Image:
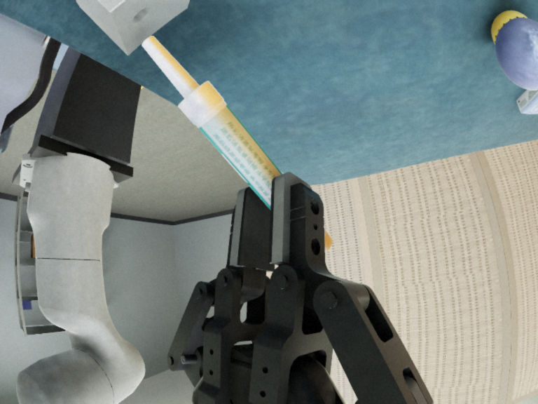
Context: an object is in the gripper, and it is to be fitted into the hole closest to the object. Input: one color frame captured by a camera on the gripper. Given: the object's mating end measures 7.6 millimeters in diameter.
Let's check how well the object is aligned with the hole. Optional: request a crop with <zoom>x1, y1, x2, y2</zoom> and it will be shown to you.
<zoom>90, 0, 220, 130</zoom>
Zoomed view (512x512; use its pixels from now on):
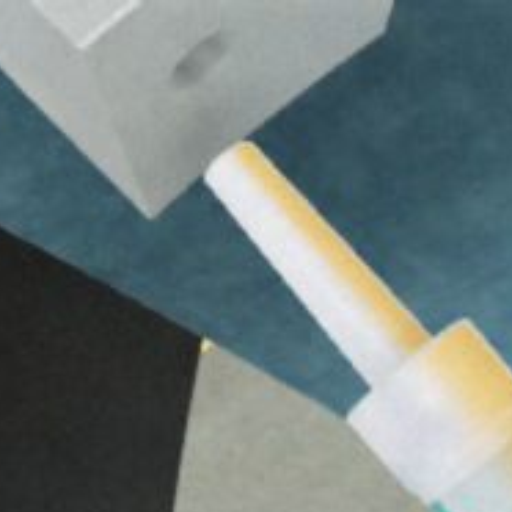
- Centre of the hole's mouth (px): (200, 60)
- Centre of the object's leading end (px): (227, 160)
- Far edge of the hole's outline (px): (209, 70)
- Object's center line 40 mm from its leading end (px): (466, 438)
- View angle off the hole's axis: 68°
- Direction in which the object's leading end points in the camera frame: [-0.58, -0.67, -0.46]
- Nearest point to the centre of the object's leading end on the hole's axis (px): (258, 118)
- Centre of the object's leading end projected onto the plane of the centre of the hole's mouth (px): (171, 103)
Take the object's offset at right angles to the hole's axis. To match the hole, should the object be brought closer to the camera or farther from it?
Closer
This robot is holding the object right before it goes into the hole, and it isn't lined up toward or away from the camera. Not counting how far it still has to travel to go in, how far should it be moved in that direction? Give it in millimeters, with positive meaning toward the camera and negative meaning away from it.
+4 mm
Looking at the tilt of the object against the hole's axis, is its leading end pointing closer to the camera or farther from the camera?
Farther
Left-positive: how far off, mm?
5 mm
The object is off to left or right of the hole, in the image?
Left
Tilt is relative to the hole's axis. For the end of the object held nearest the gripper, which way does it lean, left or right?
left
